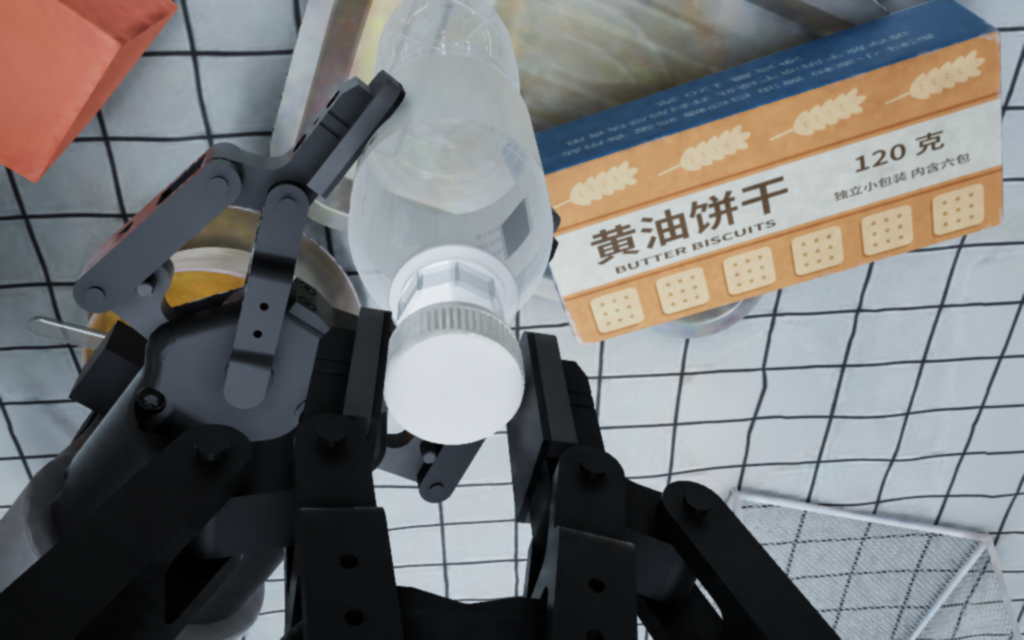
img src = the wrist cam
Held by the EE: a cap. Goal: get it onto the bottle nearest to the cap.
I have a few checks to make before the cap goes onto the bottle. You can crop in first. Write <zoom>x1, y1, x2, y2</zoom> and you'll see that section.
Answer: <zoom>390, 230, 630, 470</zoom>
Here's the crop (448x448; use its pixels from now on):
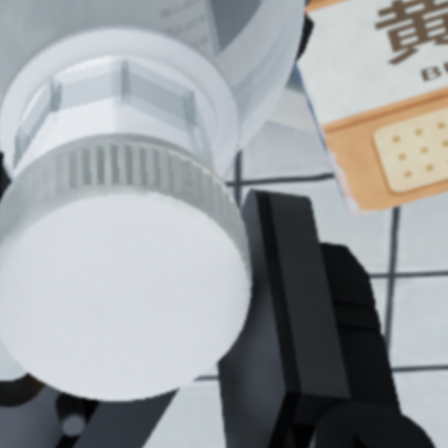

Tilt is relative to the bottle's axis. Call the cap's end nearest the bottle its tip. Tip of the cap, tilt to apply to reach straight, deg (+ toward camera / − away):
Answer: 4°

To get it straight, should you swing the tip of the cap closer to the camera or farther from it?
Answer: closer

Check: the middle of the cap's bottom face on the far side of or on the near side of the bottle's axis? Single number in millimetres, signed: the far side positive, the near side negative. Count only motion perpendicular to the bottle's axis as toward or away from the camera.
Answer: 1.5

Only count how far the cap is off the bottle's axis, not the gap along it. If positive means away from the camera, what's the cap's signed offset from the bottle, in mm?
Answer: +1.5 mm

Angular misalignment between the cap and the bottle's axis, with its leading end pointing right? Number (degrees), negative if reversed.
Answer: -1
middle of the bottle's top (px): (114, 182)
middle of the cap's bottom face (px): (117, 241)
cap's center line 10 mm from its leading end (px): (119, 290)
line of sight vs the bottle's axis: 34°
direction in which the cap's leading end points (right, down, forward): [-0.09, -0.51, 0.86]

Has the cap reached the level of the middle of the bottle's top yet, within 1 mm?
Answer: no
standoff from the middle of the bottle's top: 9.9 mm
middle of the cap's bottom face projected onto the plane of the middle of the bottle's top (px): (116, 192)
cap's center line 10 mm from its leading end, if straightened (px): (118, 294)
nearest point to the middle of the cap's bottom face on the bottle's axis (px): (115, 230)
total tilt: 4°
